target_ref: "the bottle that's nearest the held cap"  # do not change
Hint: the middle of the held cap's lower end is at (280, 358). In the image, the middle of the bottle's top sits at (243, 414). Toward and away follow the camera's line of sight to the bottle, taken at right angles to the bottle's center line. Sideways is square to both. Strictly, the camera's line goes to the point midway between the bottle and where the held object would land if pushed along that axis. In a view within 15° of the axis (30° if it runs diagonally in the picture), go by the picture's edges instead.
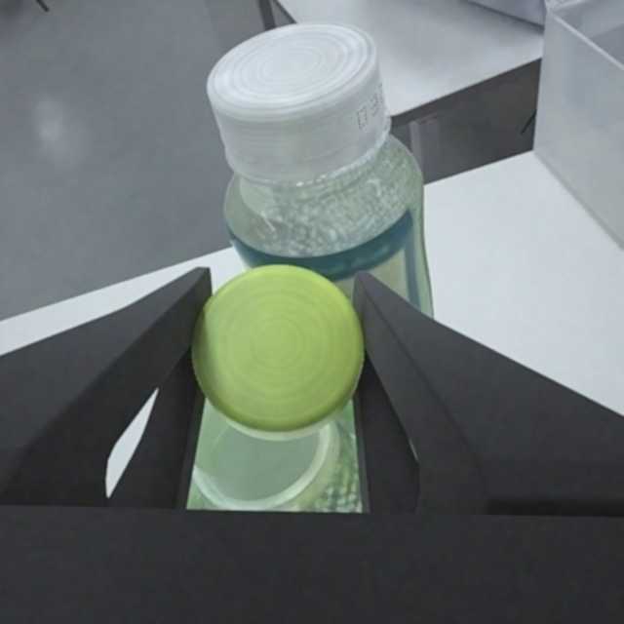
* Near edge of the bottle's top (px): (267, 469)
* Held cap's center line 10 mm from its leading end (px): (278, 345)

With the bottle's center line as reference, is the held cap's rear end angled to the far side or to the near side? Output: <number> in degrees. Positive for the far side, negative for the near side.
-25.3
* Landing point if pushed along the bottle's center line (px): (289, 381)

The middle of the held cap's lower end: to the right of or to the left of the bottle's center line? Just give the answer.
Right

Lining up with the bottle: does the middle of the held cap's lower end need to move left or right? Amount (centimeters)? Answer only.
1.1 cm left

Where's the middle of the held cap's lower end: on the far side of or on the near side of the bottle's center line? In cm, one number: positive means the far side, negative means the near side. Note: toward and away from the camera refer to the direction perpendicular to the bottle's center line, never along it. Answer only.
0.2
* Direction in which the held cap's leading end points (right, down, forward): [-0.02, 0.30, 0.95]

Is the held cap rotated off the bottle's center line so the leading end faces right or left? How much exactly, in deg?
1.4 degrees left
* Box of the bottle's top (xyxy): [179, 360, 307, 477]
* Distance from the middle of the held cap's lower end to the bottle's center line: 1.1 cm
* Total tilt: 25.4 degrees
